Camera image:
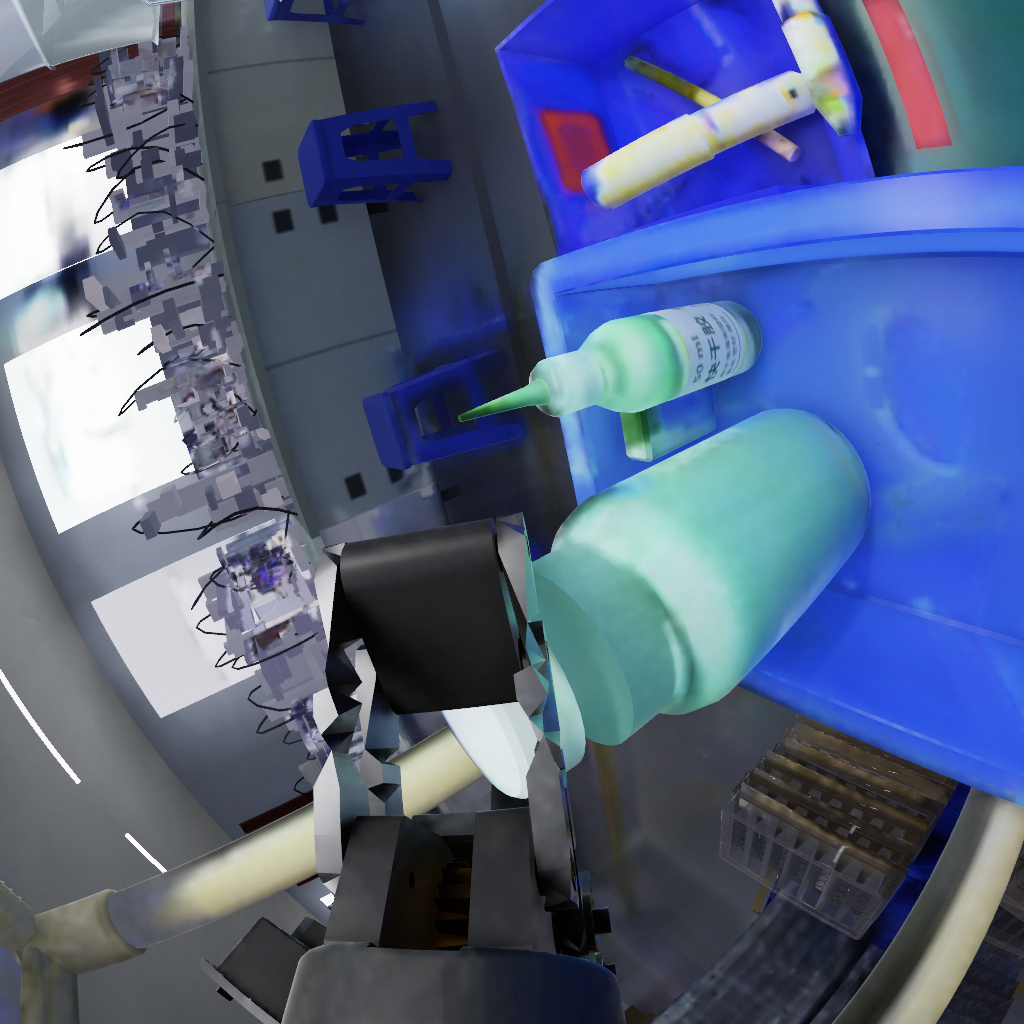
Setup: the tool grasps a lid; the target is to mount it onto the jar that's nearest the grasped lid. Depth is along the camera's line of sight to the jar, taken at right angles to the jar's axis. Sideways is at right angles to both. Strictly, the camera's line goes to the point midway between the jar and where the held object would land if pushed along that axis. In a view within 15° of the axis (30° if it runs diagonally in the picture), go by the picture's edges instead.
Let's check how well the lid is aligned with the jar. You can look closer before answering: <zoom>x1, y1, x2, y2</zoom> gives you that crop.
<zoom>350, 530, 710, 890</zoom>
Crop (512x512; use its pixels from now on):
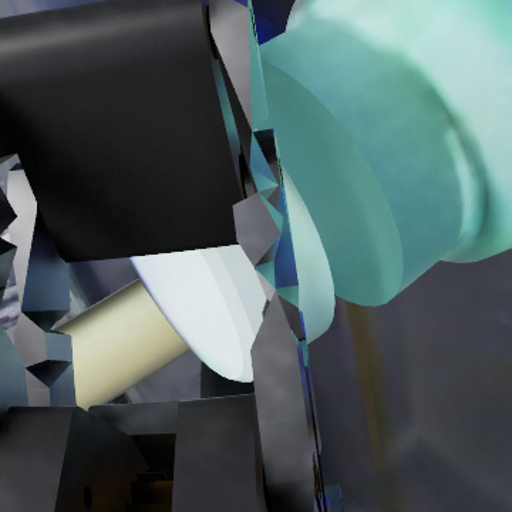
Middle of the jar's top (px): [298, 188]
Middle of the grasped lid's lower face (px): [233, 207]
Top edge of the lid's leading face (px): [157, 77]
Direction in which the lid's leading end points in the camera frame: [0.82, -0.34, 0.46]
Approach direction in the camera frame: [0.81, -0.38, 0.46]
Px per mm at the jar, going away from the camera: 1.9
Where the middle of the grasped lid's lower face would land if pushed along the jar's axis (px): [274, 182]

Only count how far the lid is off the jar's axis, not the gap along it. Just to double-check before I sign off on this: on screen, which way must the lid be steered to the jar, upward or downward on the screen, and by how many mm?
Downward, 3.9 mm

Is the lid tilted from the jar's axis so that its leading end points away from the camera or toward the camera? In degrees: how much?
Away, 1 degree

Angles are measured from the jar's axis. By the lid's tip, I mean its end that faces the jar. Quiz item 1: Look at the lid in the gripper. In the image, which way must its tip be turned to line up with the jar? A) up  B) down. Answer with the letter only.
A

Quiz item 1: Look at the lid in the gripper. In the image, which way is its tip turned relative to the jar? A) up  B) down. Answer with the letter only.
B

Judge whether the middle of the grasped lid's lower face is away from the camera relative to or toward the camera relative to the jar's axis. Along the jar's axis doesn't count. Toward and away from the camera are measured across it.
Away

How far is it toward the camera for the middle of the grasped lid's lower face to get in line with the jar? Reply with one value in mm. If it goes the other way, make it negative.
9.6
